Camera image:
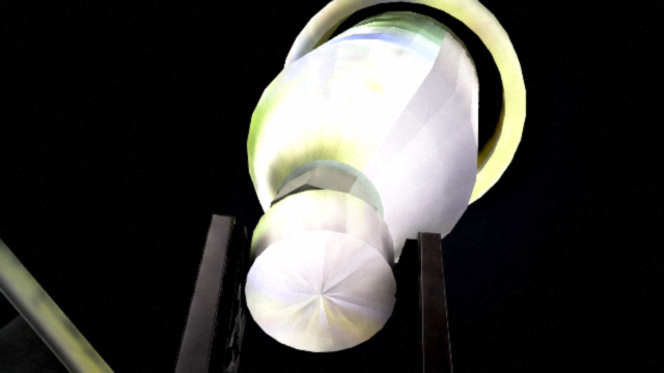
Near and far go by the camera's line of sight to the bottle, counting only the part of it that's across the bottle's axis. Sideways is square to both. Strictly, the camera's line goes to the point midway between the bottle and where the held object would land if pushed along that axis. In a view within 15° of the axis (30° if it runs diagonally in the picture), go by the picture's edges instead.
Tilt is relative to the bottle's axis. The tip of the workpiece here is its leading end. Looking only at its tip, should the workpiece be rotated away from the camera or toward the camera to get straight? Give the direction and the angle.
Away from the camera, 2°
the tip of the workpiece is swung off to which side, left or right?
left
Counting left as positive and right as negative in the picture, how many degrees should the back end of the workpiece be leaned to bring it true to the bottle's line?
14°
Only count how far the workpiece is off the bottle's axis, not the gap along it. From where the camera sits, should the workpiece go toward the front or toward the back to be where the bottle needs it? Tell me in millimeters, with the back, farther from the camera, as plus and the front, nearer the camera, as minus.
+1.7 mm
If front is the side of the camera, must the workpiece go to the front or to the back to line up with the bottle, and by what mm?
To the back, 1.7 mm.
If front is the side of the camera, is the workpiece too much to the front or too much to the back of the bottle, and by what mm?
Too much to the front, 1.7 mm.
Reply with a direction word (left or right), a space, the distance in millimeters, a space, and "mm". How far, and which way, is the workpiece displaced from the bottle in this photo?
right 2.4 mm
